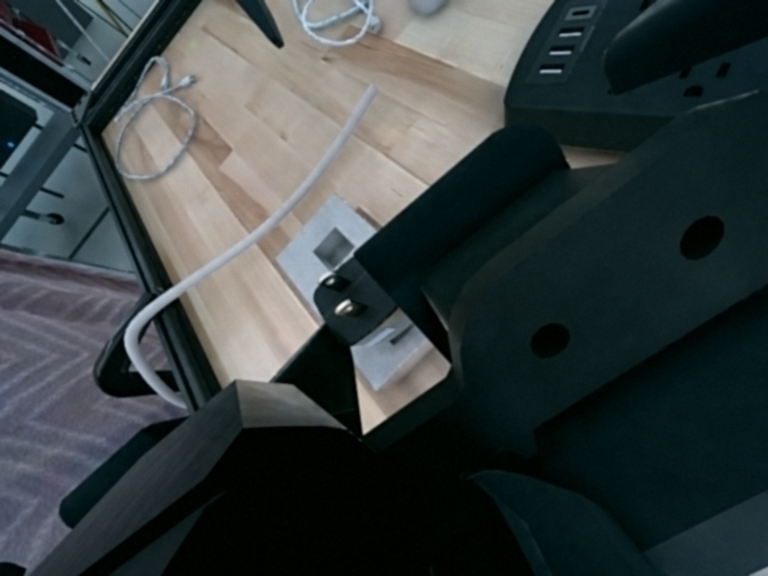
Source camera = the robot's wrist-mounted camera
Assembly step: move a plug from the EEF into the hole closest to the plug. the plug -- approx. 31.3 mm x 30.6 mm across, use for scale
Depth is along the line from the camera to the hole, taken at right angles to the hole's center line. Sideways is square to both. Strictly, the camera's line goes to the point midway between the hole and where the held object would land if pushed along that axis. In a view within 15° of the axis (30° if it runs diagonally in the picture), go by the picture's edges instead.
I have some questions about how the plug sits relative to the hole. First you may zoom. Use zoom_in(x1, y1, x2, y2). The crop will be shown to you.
zoom_in(280, 210, 440, 370)
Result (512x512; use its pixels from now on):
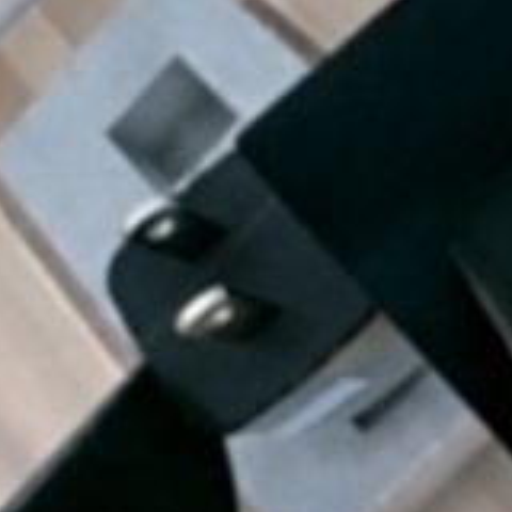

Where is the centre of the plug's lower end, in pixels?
(335, 316)

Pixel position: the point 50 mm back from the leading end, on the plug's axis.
(185, 268)

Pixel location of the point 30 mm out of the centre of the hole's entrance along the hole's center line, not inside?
(283, 289)

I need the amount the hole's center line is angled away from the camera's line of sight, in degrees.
22 degrees

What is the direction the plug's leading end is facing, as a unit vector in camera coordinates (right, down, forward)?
[0.33, 0.18, 0.93]

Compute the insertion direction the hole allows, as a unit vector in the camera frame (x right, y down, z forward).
[0.36, 0.23, 0.91]

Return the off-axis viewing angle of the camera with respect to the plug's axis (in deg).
20 degrees

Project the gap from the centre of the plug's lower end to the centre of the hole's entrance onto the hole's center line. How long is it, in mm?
13.0 mm

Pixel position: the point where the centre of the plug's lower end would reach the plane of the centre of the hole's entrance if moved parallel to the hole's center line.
(361, 327)

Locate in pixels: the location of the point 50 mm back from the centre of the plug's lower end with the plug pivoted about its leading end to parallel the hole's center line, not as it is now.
(176, 246)

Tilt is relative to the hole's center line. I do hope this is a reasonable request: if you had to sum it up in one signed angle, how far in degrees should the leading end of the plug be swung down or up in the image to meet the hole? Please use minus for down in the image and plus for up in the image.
-2°

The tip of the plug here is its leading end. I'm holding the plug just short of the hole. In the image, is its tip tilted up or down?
Up

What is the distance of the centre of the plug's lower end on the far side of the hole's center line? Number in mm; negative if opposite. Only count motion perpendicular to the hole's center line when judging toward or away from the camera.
-2.2

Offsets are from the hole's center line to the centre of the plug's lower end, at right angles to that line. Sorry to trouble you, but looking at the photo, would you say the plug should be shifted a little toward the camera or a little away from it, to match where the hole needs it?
away

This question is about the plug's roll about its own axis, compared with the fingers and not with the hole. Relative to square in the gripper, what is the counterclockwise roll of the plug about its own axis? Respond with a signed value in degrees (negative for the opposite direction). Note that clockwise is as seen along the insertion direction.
0

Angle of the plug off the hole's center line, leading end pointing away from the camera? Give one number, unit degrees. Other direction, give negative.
3

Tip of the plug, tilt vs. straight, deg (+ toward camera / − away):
-3°

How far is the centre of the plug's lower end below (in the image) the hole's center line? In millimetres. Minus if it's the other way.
0.5

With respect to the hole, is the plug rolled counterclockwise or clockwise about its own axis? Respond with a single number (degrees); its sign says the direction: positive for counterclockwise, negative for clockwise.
-8

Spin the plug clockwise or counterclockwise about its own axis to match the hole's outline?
Counterclockwise

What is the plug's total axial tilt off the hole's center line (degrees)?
3 degrees
